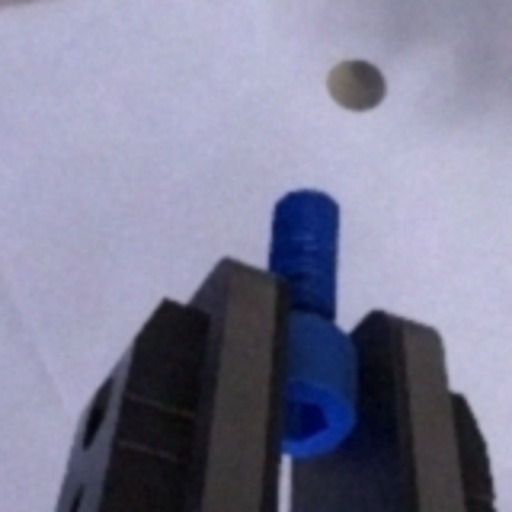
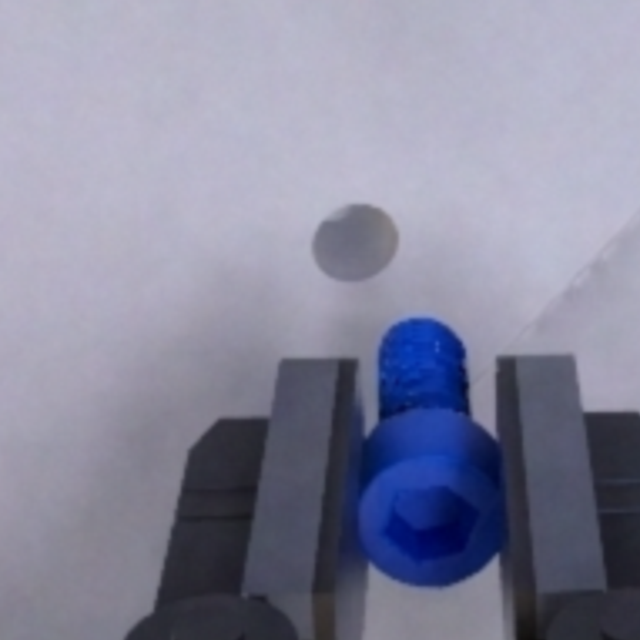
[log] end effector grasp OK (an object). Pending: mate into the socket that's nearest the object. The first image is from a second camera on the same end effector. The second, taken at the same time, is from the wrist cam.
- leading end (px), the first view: (306, 209)
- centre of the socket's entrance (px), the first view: (356, 86)
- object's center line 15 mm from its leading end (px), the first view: (298, 309)
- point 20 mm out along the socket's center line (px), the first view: (333, 166)
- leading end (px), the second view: (421, 355)
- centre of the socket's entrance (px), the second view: (356, 244)
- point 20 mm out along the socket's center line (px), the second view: (395, 340)
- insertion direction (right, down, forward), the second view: [-0.22, -0.38, 0.90]
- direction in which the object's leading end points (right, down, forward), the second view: [-0.04, -0.35, 0.94]
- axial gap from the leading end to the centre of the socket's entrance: 2.72 cm
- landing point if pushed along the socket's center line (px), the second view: (365, 221)
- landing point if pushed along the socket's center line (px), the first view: (341, 93)

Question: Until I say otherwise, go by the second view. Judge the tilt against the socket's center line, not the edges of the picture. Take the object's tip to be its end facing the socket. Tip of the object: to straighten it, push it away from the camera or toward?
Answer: Toward

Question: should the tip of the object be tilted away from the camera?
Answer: no

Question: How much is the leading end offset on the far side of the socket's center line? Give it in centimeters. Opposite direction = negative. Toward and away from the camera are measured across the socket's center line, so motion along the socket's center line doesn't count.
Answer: -0.20

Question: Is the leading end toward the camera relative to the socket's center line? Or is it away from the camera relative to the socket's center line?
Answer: toward

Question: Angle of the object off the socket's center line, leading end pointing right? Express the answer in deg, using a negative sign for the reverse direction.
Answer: 9.1

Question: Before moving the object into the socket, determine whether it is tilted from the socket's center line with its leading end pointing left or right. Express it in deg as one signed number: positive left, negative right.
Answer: -9.1
